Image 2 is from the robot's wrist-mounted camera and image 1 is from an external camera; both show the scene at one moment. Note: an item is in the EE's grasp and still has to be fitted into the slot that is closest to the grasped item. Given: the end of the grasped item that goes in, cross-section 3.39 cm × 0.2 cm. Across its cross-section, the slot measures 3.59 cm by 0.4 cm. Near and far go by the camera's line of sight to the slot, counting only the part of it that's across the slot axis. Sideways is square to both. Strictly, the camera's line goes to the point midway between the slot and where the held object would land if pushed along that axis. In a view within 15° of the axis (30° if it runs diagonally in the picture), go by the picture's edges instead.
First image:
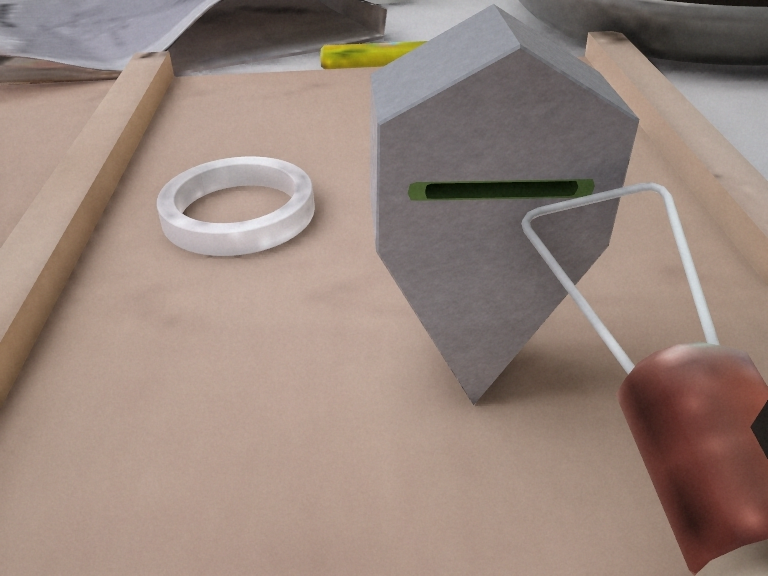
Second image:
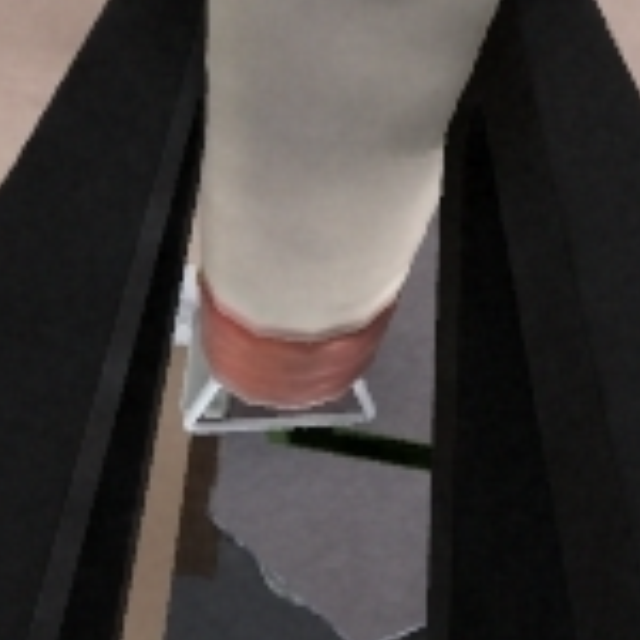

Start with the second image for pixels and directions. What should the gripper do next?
Tilt the item's rear end 10° down in the image, pivoting on its leading end. Twist it 13° clockwise, as seen from its rear end. Shift the item 19.7 mm right and 4.3 mm down in the image. Then guide it straight in.
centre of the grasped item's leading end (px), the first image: [589, 196]
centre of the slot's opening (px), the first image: [501, 189]
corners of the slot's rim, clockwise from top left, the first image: [425, 183], [579, 180], [576, 196], [424, 198]
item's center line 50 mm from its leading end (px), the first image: [675, 368]
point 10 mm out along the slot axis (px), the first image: [510, 212]
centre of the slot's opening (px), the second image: [385, 449]
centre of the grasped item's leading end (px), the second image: [276, 424]
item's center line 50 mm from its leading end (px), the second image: [291, 350]
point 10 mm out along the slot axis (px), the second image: [394, 449]
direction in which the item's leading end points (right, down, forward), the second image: [-0.01, 0.49, 0.87]
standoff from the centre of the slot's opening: 2.2 mm
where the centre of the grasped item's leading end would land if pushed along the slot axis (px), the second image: [276, 424]
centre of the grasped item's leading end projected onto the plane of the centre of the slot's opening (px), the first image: [586, 191]
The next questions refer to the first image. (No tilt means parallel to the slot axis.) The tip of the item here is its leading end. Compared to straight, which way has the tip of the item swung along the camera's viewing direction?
Toward the camera
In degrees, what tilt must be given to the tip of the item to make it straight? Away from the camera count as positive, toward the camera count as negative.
+10°
